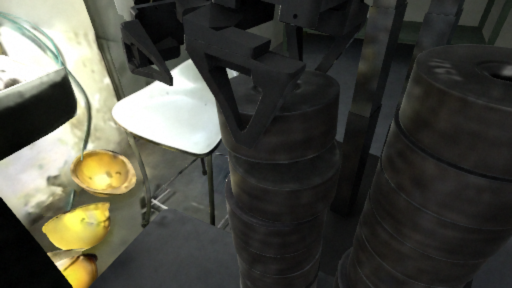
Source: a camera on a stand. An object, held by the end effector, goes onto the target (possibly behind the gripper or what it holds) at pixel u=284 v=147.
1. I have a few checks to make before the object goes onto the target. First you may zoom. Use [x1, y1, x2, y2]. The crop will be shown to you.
[200, 60, 400, 260]
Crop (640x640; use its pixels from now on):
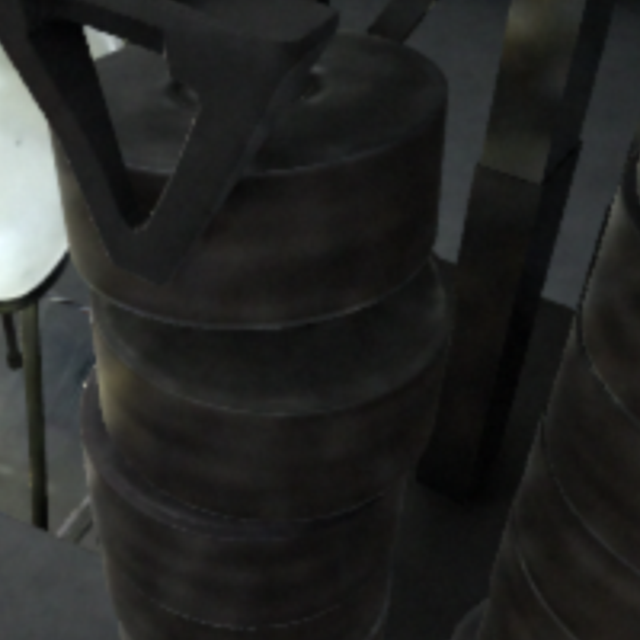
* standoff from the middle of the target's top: 11 mm
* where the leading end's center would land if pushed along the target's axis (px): x=249, y=258
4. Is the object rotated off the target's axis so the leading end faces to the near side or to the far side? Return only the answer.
near side
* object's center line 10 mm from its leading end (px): x=248, y=193
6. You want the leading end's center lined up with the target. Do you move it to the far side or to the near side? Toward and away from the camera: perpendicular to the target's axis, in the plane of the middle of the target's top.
near side
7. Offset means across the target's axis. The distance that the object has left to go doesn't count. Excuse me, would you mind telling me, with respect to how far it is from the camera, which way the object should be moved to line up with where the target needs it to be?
Nearer the camera
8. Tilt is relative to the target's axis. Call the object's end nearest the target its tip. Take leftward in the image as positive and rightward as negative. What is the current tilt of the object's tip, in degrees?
-3°
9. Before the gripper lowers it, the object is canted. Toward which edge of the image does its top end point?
Left
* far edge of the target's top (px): x=270, y=184
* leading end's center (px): x=249, y=226
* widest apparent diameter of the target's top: 369 px
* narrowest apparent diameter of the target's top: 227 px
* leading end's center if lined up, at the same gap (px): x=270, y=247
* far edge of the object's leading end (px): x=254, y=150
